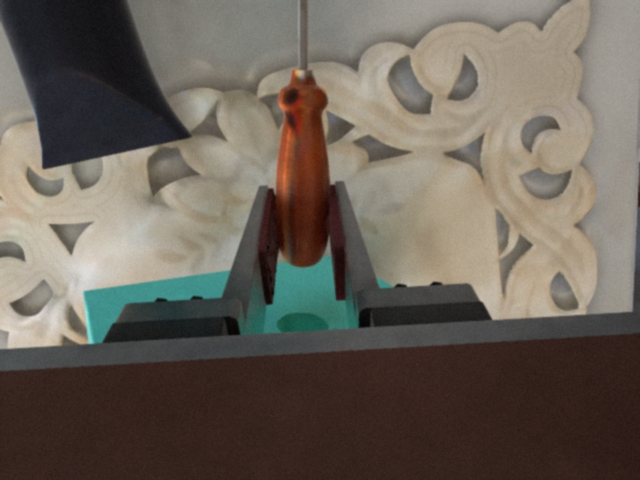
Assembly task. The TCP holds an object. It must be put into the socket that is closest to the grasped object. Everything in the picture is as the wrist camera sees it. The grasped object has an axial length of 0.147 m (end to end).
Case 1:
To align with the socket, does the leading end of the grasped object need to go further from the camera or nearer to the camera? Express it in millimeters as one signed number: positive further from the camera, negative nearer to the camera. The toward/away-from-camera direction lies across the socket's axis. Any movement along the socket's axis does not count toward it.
3
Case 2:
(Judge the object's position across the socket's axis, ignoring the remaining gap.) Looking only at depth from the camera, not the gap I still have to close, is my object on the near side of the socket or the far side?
It's on the near side.
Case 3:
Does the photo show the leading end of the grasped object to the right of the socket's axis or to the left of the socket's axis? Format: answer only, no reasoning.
left
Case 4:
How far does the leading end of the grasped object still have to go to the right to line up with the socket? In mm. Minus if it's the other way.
2
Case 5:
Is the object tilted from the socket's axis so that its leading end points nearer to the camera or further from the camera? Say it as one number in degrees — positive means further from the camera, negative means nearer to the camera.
5.0
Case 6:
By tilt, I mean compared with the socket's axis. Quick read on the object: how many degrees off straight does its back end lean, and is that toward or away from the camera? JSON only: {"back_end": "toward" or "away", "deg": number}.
{"back_end": "toward", "deg": 5.0}
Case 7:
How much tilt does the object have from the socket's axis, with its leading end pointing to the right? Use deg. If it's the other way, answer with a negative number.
4.1
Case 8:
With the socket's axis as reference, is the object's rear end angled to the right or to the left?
left
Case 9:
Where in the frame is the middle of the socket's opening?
(302, 325)
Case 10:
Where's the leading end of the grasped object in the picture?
(302, 263)
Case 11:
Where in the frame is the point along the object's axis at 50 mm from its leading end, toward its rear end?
(303, 132)
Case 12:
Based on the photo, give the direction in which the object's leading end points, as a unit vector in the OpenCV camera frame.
[-0.02, 0.92, 0.40]
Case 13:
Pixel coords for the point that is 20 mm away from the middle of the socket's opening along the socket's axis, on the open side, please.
(306, 281)
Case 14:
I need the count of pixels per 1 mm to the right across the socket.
2.4
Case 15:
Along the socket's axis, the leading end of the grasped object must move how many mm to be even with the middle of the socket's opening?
29 mm
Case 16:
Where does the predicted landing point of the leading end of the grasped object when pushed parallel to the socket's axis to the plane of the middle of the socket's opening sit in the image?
(297, 328)
